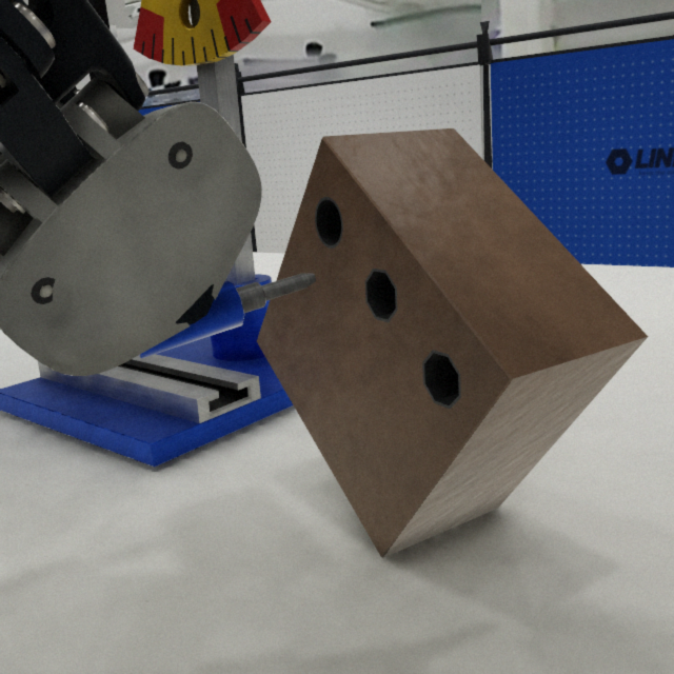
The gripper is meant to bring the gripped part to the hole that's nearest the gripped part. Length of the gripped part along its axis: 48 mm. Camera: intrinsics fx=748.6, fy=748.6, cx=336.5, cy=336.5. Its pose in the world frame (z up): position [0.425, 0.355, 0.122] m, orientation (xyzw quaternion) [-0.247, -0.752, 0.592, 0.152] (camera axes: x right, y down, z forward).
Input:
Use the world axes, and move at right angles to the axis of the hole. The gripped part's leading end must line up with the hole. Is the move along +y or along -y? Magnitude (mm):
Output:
+y, 5.1 mm
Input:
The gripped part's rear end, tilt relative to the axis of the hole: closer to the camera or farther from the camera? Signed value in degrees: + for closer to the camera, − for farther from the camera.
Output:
-7
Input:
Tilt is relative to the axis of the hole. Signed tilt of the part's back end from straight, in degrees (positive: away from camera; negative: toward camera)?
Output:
+7°
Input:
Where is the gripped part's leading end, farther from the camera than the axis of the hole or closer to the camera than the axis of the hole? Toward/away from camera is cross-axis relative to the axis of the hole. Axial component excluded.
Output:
Farther
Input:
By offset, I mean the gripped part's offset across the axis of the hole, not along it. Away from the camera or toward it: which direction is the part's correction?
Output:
Toward the camera.
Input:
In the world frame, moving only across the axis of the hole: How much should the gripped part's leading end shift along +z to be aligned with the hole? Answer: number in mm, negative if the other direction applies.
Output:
-6.8
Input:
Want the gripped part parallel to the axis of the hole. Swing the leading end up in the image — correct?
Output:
No
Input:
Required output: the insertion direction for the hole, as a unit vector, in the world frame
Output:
[-1.00, 0.00, 0.00]
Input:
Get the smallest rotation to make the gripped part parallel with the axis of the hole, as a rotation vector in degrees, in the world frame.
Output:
[0, -8, 6]
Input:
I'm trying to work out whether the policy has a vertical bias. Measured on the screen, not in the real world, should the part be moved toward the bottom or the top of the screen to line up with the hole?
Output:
Bottom
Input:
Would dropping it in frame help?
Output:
Yes
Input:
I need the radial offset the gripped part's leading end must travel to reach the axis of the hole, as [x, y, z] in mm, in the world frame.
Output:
[0.0, 5.1, -6.8]
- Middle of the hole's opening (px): (380, 295)
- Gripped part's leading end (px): (313, 277)
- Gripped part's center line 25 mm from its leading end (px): (223, 305)
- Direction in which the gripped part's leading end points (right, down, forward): [0.87, -0.31, 0.40]
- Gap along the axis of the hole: 17.3 mm
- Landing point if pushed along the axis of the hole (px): (368, 267)
